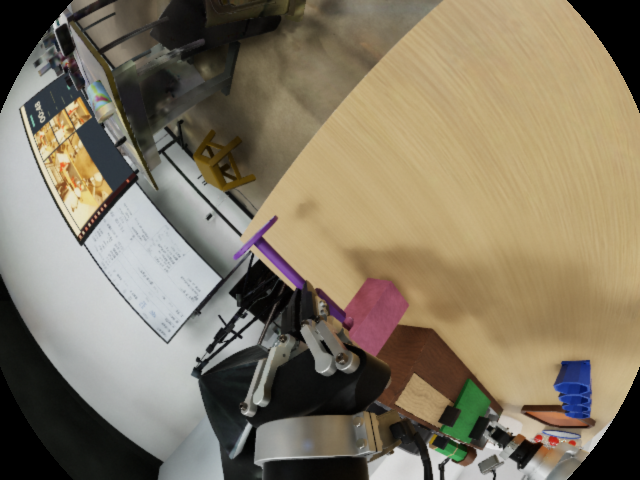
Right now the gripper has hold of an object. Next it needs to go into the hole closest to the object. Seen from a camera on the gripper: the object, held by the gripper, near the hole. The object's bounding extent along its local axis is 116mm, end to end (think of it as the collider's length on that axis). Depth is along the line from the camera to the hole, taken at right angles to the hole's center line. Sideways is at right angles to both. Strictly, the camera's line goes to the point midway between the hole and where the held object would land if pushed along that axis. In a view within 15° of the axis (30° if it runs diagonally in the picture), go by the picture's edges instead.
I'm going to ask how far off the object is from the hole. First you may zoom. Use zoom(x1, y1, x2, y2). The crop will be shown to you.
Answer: zoom(300, 280, 400, 380)
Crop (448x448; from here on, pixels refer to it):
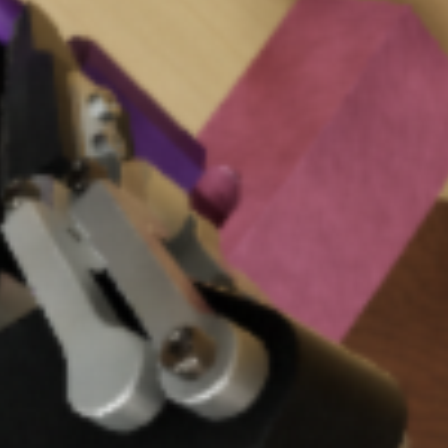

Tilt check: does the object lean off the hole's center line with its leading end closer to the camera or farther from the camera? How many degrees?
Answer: closer, 6 degrees

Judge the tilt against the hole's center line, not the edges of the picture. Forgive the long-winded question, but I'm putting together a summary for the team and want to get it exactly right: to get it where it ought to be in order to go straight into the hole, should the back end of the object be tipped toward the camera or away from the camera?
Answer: Toward
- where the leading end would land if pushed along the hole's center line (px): x=207, y=209
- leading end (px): x=176, y=180
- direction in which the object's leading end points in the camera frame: [0.66, 0.72, 0.23]
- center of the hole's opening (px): x=200, y=205
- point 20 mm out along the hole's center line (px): x=148, y=157
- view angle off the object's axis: 60 degrees
